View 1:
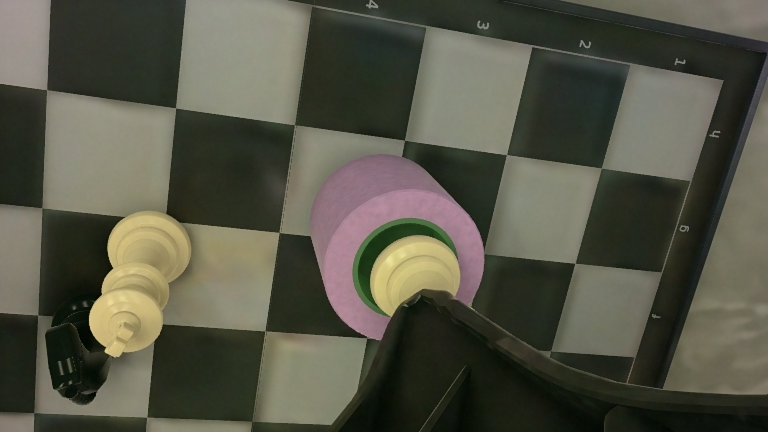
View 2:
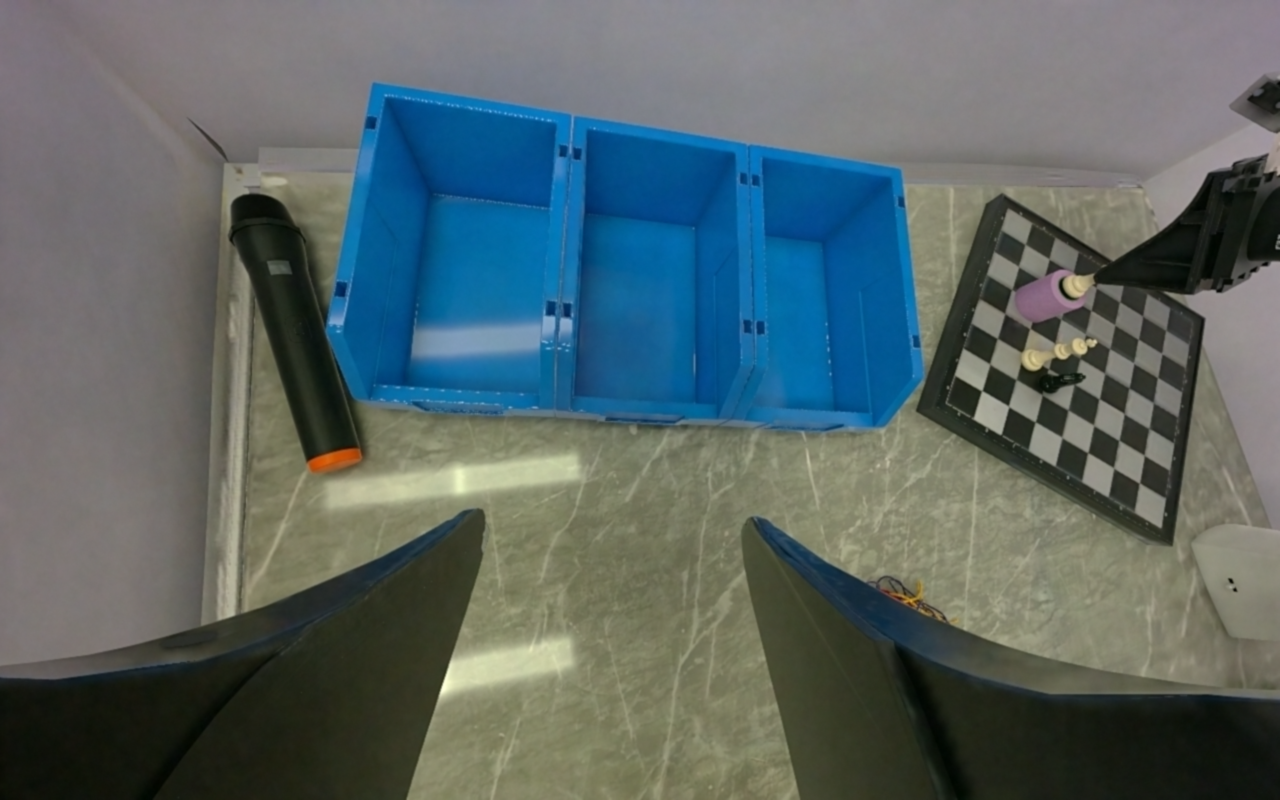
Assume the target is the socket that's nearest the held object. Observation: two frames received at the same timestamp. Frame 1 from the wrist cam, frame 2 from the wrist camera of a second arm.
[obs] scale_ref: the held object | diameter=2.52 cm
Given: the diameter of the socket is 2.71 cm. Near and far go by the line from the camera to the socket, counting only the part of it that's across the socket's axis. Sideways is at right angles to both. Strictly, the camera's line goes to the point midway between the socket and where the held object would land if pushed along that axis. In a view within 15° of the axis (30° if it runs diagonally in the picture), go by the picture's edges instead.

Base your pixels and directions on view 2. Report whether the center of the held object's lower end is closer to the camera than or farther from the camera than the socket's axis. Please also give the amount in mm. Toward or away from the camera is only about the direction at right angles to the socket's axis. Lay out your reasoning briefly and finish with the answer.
View 2: leading end at [1071, 287], socket at [1069, 288]
View 1: leading end at [413, 275], socket at [406, 269]
Let g be the gap along the axis, d the offset away from view 2's camera, and s the offset downward in view 2
s ≈ -0.4 mm
In view 2 it looks 2.2 mm out along the axis: 0.85 g + 0.52 d = 2.2
In view 1 it looks 2.5 mm out along the axis: 0.45 g + 0.88 d + 0.18 s = 2.5
Solving: g = 1.2 mm, d = 2.3 mm
Answer: Farther, 2.3 mm
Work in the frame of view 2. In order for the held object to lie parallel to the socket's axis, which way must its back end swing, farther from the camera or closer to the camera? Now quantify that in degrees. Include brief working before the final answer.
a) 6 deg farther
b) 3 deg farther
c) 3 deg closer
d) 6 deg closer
If it were straight, the held object would be seen about 59° from end-on
It's seen about 62° from end-on
Its back end leans 62 - 59 = 3° farther from the camera, so its leading end points closer to the camera
Answer: c
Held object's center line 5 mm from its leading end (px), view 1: [418, 283]
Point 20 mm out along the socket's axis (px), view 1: [423, 300]
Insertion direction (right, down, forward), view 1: [-0.19, -0.32, 0.93]
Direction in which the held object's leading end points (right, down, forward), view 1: [-0.22, -0.36, 0.91]
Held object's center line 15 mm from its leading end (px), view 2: [1087, 280]
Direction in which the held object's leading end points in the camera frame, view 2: [-0.22, 0.22, 0.95]
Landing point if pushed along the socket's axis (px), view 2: [1070, 287]
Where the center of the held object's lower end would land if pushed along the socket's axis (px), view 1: [412, 273]
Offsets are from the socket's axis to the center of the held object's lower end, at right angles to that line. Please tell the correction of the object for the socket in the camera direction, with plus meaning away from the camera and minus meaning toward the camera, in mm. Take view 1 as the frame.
-2.3 mm
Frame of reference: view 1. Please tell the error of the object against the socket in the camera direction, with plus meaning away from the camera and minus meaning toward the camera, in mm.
+2.3 mm
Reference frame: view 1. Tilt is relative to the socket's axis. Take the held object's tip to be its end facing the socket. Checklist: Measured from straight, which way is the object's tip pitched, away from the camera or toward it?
The tip is pitched 3° toward the camera.
